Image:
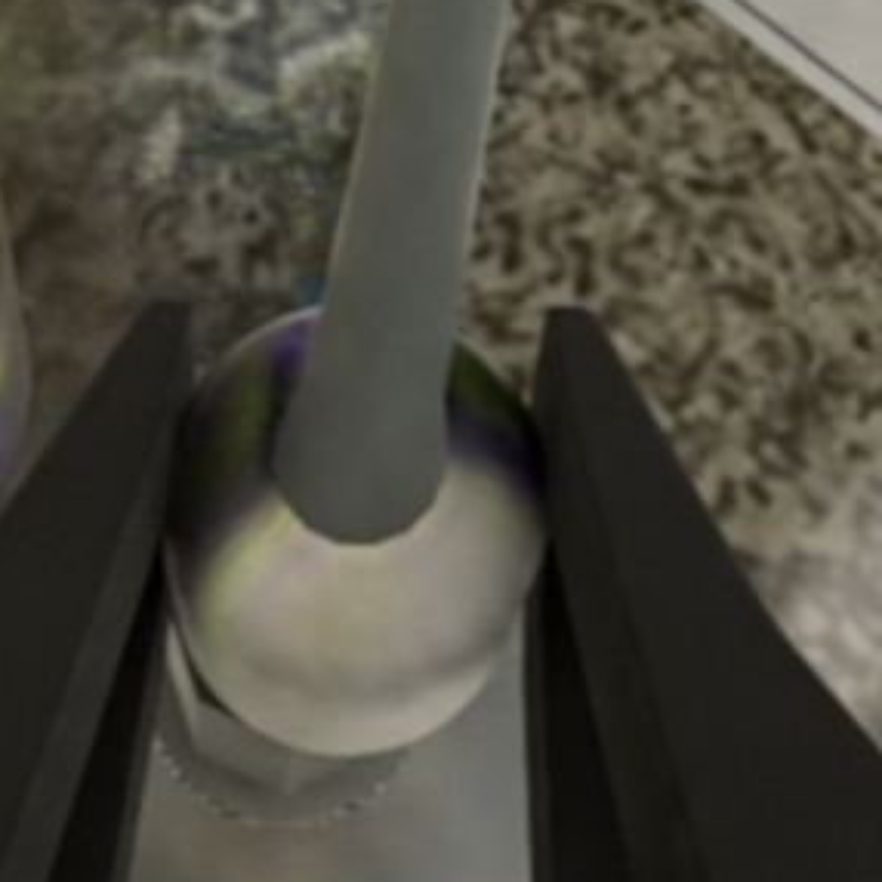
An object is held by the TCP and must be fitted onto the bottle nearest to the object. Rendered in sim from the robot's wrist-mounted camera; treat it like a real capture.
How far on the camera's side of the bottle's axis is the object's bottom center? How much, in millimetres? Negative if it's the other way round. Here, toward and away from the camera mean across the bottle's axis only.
0.1
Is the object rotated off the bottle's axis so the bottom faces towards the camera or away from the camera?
Away
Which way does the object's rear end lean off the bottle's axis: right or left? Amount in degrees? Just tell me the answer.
Left, 1°
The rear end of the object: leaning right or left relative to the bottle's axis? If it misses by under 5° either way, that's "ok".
ok
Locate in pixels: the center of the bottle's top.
(296, 602)
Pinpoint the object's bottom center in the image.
(348, 566)
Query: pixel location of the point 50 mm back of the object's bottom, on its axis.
(382, 273)
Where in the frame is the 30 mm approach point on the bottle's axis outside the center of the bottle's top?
(314, 443)
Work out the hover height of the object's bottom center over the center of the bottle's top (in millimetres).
9.7 mm
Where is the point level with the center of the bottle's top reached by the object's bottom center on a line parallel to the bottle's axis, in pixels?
(340, 610)
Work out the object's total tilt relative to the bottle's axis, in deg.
4°
